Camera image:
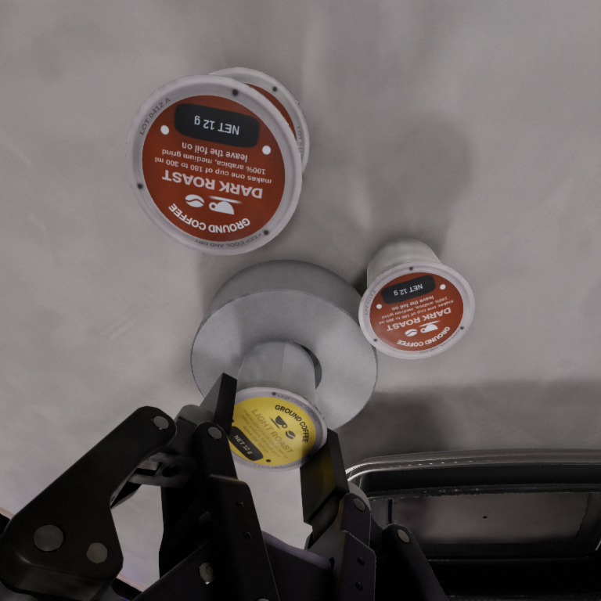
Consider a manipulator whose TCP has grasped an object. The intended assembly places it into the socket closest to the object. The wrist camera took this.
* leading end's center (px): (278, 367)
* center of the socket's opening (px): (283, 372)
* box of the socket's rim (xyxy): [244, 340, 322, 401]
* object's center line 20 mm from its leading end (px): (274, 393)
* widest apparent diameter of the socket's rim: 77 px
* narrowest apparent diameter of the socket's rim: 61 px
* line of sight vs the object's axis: 39°
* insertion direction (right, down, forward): [0.06, -0.49, 0.87]
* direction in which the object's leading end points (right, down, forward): [0.05, -0.50, 0.87]
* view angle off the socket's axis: 39°
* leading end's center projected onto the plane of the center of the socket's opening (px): (278, 366)

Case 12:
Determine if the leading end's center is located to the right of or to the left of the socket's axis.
left

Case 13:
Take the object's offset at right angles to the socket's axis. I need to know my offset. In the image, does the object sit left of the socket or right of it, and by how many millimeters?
Left of it, 2.8 mm

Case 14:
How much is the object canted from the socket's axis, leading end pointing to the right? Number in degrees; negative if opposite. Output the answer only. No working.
0

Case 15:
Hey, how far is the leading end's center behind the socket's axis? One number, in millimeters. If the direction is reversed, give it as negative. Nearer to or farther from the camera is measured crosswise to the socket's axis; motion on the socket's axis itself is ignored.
-3.0

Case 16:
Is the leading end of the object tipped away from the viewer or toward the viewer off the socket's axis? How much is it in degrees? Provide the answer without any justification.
0°
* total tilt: 0°
